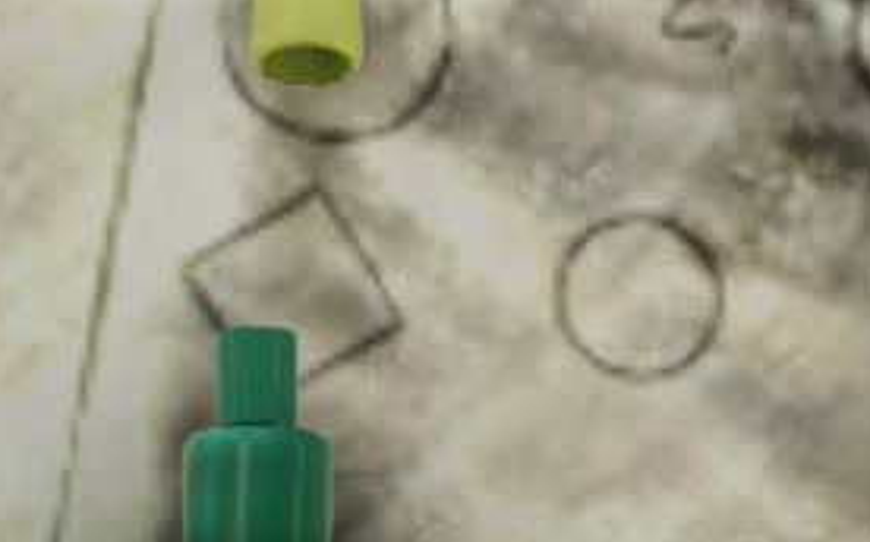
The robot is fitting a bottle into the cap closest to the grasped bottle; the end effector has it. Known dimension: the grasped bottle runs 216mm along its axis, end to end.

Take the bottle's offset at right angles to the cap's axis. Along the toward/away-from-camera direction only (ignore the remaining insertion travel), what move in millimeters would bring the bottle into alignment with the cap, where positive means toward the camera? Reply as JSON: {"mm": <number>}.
{"mm": 1.6}

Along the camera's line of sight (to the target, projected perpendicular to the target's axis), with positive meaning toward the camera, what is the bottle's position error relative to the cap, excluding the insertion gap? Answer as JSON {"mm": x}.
{"mm": -1.6}

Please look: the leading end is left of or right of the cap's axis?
left

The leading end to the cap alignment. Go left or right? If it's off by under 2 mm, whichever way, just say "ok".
right
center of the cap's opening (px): (306, 65)
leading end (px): (257, 336)
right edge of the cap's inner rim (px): (352, 66)
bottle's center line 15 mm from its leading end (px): (257, 475)
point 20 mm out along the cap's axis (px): (305, 253)

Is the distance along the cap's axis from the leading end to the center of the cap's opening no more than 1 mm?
no
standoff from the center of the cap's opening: 28.5 mm
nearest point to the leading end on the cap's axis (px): (304, 333)
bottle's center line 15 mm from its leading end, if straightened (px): (256, 475)
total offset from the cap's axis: 5.3 mm
